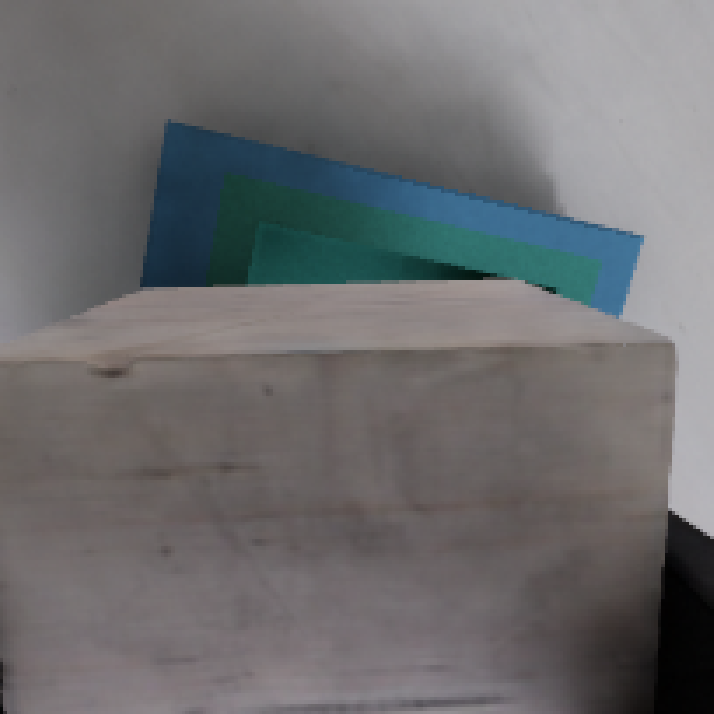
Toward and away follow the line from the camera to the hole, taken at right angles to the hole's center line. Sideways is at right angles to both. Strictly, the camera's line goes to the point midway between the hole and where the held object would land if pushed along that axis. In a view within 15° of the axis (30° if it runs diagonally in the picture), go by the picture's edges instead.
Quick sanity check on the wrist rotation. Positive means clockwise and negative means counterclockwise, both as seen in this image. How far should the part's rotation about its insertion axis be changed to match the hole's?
14°
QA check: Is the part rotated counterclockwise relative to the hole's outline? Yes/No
Yes
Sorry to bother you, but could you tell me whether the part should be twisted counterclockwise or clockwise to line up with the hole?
Clockwise
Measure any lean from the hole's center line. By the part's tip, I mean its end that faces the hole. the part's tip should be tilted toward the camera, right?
yes
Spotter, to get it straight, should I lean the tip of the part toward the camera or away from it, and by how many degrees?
Toward the camera, 4°
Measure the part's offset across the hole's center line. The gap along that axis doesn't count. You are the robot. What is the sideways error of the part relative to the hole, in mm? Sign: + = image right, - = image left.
-15 mm
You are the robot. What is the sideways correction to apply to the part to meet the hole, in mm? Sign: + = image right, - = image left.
+15 mm
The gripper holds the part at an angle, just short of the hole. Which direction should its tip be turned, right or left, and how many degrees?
Left, 6 degrees
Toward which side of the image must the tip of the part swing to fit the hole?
Left
